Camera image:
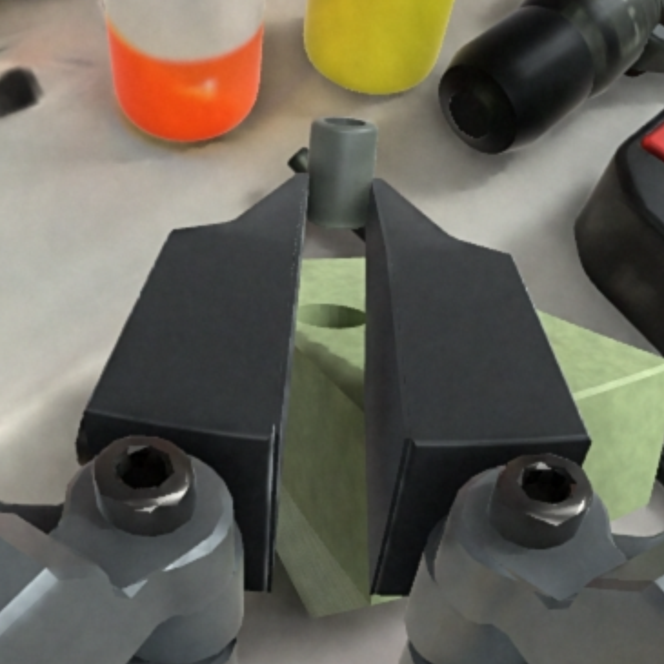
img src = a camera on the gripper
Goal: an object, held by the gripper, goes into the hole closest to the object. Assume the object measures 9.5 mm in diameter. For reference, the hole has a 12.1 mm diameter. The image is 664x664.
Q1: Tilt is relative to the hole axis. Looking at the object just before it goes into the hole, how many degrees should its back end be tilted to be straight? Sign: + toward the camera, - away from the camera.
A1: -9°

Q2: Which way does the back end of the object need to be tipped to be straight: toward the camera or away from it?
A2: The back end needs to be tipped away from the camera.

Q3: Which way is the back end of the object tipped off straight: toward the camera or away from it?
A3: The back end is tipped toward the camera.

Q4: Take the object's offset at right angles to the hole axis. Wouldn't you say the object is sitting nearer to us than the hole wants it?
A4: Yes

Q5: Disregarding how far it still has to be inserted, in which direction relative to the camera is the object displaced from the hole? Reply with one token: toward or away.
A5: toward
